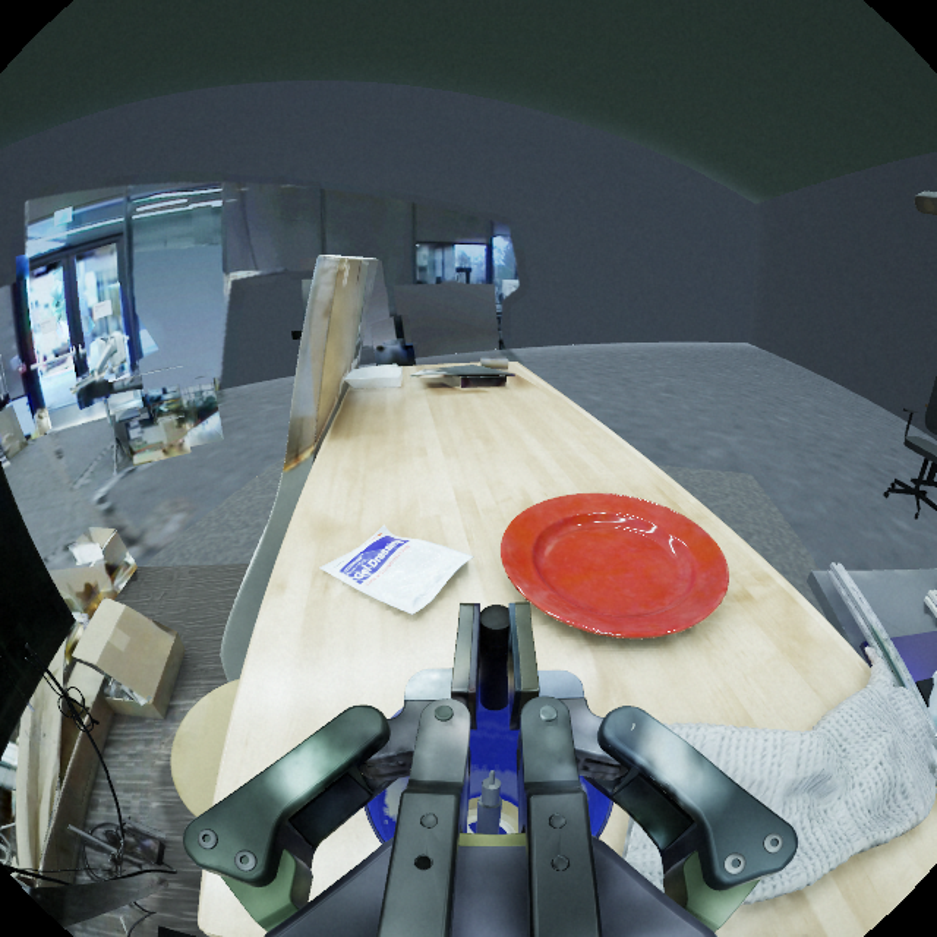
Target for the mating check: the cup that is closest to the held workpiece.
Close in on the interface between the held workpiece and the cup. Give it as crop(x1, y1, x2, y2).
crop(260, 377, 820, 937)
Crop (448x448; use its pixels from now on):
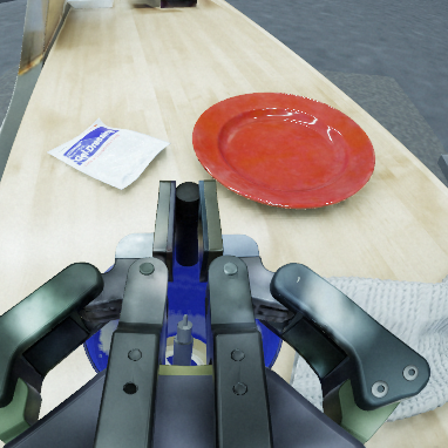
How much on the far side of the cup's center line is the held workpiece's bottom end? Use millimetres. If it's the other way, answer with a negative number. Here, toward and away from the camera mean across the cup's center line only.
33.6
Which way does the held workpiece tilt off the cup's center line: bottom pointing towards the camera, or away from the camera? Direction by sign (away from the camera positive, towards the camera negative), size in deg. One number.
1
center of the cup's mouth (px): (183, 318)
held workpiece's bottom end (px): (187, 256)
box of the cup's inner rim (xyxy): [83, 244, 281, 409]
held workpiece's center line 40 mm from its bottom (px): (188, 204)
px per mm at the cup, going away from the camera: 2.0
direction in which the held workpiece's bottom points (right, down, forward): [0.03, 0.89, 0.45]
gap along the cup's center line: 0.7 mm
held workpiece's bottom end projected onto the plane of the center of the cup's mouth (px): (187, 257)
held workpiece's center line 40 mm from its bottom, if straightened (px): (190, 202)
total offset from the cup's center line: 33.6 mm
